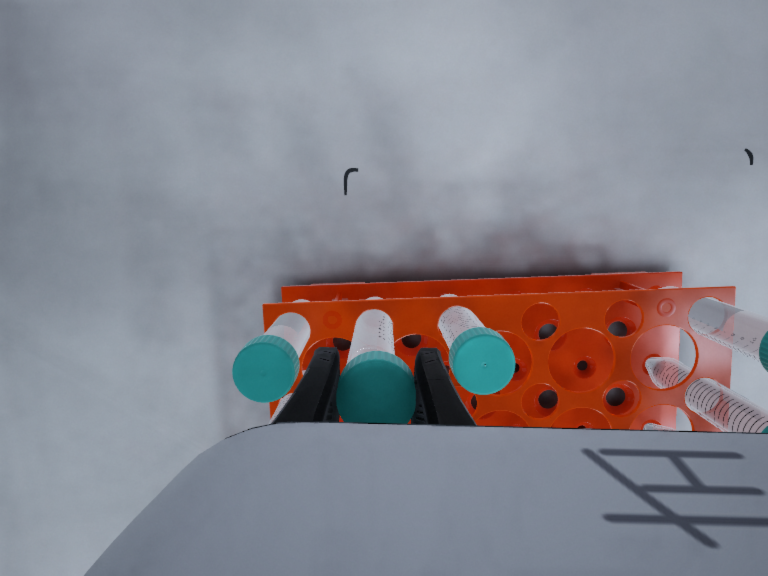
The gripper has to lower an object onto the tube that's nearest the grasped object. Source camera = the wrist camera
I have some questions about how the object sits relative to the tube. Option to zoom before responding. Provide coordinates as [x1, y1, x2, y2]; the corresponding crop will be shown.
[270, 260, 470, 460]
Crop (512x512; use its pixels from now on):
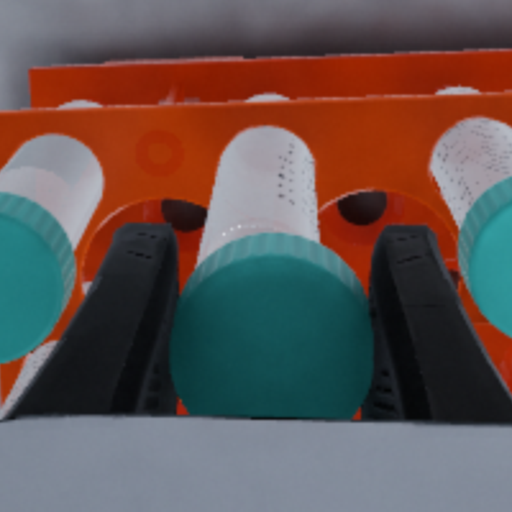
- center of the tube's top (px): (258, 280)
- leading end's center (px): (273, 329)
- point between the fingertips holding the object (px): (274, 282)
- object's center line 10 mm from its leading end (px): (272, 356)
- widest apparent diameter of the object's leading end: 200 px
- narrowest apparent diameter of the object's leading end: 194 px
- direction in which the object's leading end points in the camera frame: [0.00, -0.10, 1.00]
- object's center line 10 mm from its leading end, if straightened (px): (272, 361)
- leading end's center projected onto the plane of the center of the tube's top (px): (276, 245)

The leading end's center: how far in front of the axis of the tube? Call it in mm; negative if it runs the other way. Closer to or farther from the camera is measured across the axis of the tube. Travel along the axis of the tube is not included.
5

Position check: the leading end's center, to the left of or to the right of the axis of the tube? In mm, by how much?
2 mm right

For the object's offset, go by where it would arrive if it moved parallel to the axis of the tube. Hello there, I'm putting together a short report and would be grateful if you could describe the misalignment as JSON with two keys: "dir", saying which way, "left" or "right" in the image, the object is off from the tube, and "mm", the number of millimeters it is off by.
{"dir": "right", "mm": 2}

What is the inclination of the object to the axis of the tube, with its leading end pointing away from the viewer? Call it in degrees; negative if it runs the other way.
3
